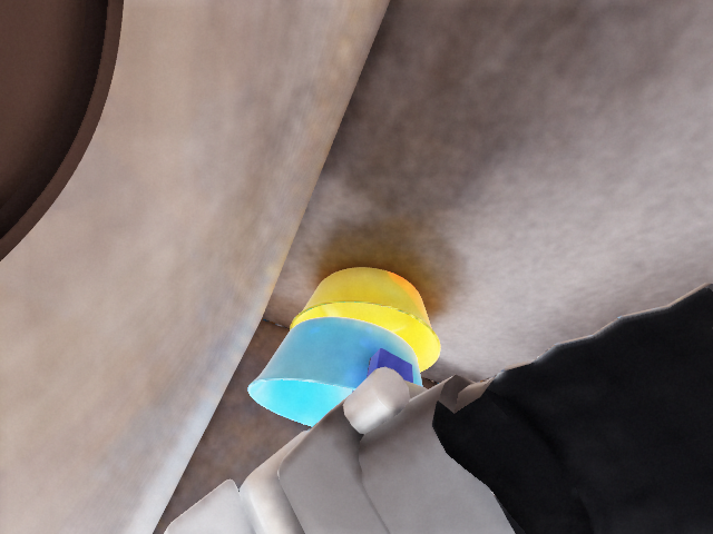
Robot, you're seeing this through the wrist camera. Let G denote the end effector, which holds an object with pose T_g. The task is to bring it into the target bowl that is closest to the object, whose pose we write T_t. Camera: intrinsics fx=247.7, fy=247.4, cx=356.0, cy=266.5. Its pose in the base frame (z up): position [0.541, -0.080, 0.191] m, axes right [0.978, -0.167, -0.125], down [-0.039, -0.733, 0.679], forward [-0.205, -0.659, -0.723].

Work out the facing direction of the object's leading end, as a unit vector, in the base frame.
[0.06, 0.05, -1.00]
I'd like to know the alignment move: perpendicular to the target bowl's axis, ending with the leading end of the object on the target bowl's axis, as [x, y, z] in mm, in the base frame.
[6.5, -7.3, 0.0]
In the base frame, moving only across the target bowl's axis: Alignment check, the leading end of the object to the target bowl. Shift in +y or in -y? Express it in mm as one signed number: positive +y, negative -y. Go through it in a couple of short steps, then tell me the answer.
Move right ≈ 8.0 mm, along [0.97, -0.23, 0.00]
Move away from the camera ≈ 5.6 mm, along [-0.23, -0.97, 0.00]
y: 8.0 × -0.23 + 5.6 × -0.97 = -7.3 mm
Answer: -7.3
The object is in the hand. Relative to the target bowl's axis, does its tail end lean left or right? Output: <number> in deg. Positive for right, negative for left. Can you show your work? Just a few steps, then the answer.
Leading end at [351, 349]
30 mm back along its center line: [343, 391]
If it were straight, that would be at [345, 390]
The difference has a component of 2.1 px left
At about 1.48 px/mm, that's 2.1 / 1.48 = 1.4 mm
Its tail end leans asin(1.4 / 30) = 3° that way, so its leading end points right
Answer: -3
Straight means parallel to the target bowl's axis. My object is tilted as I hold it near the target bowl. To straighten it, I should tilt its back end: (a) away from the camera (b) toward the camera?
b
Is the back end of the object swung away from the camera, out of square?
Yes
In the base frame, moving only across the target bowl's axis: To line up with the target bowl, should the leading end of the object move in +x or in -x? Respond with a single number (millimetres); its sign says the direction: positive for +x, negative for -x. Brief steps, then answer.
Move right ≈ 8.0 mm, along [0.97, -0.23, 0.00]
Move away from the camera ≈ 5.6 mm, along [-0.23, -0.97, 0.00]
x: 8.0 × 0.97 + 5.6 × -0.23 = 6.5 mm
Answer: 6.5
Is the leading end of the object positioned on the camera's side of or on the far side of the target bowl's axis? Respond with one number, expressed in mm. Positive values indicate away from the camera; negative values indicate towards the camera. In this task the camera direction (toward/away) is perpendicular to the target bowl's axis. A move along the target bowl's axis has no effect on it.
-5.6
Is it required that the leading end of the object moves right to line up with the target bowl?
yes
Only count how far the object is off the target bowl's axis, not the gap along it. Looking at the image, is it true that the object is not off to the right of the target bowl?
Yes
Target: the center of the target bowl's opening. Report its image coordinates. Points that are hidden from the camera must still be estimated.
[362, 347]
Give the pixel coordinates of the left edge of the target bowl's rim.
[292, 336]
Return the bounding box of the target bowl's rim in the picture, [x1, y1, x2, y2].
[292, 301, 437, 378]
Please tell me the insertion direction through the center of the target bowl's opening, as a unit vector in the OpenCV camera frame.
[0.13, -0.68, 0.72]
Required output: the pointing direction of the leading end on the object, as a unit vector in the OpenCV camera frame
[0.18, -0.71, 0.68]
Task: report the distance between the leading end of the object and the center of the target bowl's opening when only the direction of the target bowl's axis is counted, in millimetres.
6.2
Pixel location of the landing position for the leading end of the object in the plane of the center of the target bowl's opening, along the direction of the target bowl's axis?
[352, 342]
